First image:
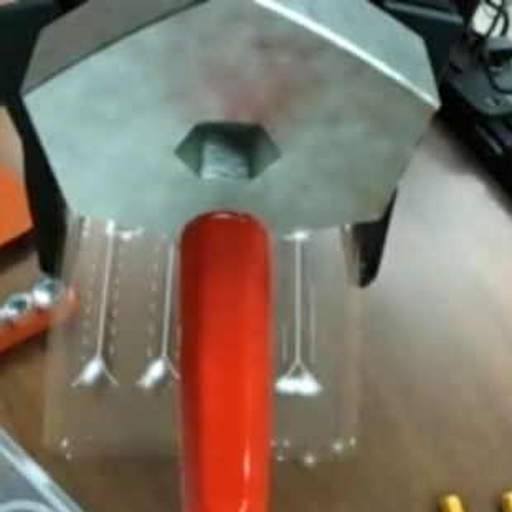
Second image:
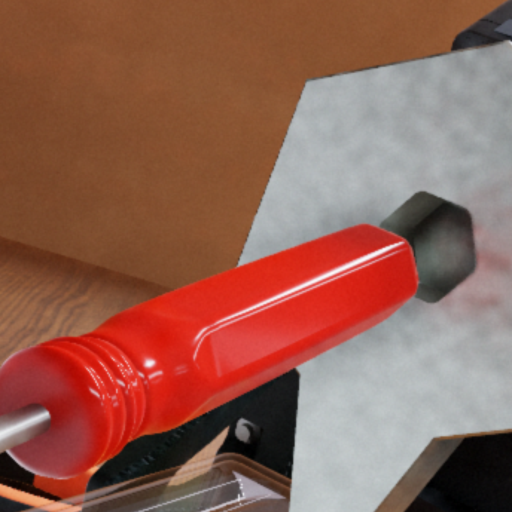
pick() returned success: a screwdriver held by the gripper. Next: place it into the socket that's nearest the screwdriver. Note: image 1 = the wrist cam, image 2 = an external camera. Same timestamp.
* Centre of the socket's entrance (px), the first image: [227, 152]
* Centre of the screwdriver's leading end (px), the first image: [225, 217]
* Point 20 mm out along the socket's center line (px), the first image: [224, 265]
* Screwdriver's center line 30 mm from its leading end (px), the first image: [224, 430]
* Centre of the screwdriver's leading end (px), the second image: [384, 267]
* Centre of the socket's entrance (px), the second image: [426, 247]
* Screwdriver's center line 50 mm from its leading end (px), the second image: [63, 406]
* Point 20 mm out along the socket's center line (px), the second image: [355, 244]
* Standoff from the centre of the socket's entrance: 10 mm
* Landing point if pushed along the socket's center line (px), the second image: [418, 266]
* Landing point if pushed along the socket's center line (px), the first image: [226, 164]
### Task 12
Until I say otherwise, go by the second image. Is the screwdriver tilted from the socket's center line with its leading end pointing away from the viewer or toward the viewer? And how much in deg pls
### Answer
Toward, 3.7°
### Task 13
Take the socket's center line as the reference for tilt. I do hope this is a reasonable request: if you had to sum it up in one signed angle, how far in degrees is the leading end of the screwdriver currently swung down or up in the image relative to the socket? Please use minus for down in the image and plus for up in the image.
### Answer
+12.1°
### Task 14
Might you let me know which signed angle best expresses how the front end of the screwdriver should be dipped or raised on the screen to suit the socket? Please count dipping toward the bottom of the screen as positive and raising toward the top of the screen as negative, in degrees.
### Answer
+12.1°
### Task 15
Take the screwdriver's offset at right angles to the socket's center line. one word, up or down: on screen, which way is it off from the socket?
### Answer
down
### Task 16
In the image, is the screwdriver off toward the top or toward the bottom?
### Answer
Bottom
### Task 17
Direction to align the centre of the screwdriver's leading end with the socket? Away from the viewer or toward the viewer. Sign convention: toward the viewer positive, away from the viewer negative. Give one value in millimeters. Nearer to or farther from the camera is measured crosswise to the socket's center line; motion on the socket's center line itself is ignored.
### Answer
1
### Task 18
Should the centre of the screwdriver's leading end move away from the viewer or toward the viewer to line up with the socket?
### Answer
Toward
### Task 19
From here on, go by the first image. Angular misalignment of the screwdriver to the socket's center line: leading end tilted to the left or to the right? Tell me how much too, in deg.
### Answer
Left, 0.9°
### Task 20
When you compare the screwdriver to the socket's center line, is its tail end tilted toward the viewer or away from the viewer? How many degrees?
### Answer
Away, 12.6°
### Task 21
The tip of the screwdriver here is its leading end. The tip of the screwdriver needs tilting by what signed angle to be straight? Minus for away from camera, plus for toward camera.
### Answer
-12.6°
